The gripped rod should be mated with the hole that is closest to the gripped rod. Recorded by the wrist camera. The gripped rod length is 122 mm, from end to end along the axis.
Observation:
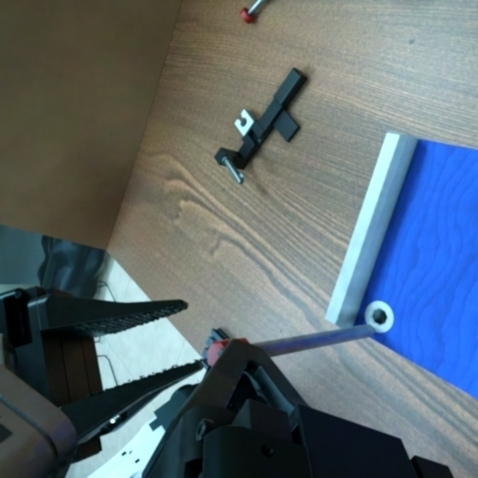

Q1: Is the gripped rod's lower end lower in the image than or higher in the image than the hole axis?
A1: lower
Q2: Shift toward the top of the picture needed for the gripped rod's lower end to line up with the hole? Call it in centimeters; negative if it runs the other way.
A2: 0.7
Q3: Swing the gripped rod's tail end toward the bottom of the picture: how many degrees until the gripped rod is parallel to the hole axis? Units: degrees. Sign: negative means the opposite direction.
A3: -1.0
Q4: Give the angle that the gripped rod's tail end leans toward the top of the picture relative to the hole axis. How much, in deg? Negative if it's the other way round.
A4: -1.0
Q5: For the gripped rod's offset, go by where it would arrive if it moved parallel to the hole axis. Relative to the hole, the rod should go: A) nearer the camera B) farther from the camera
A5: A
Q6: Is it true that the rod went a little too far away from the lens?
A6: Yes
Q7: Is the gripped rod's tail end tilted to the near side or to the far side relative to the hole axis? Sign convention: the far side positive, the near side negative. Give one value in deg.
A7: -0.8
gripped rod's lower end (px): (373, 329)
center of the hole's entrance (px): (378, 316)
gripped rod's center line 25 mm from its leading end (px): (349, 334)
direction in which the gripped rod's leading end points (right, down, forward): [0.71, 0.05, 0.70]
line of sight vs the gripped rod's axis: 29.8 degrees
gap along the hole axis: 0.1 cm
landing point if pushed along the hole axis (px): (374, 329)
